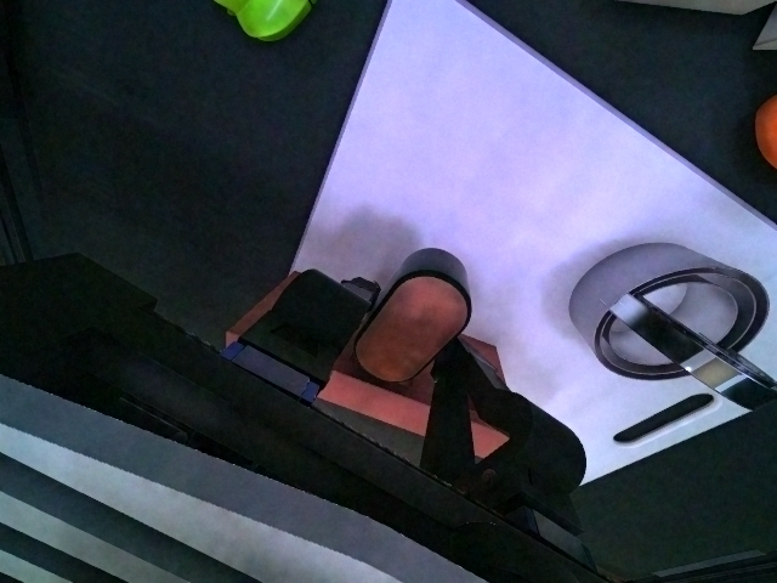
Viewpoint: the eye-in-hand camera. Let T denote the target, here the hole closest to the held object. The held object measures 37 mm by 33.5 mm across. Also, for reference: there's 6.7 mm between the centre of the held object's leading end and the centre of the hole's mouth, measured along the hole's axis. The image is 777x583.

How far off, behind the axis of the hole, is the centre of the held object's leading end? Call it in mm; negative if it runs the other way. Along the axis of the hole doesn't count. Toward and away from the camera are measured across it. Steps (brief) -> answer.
Leading end at (378, 355), hole at (385, 354)
Gap along the axis ≈ 6.7 mm
Pushed straight in, it lands at (374, 363)
Its miss has a component of 12.5 px toward the viewer
Scale that way ≈ 1.19 px/mm
Offset = 12.5 / 1.19 = 10.5 mm
=> -10.5
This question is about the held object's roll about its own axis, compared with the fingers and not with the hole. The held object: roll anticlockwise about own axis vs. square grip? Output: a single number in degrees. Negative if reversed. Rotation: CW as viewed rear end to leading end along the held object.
-1
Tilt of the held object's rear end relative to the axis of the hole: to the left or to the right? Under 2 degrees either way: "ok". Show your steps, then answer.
Leading end at (378, 355)
50 mm back along its center line: (429, 294)
If it were straight, that would be at (408, 285)
The difference has a component of 22.3 px to the right
At about 2.08 px/mm, that's 22.3 / 2.08 = 10.7 mm
Its rear end leans asin(10.7 / 50) = 12° that way, so its leading end points to the left
=> right
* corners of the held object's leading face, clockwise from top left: (374, 331), (394, 344), (383, 384), (358, 368)
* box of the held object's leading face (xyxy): [358, 331, 394, 384]
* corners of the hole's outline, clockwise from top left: (363, 326), (416, 346), (412, 388), (348, 364)
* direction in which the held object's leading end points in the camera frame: [-0.51, 0.71, 0.48]
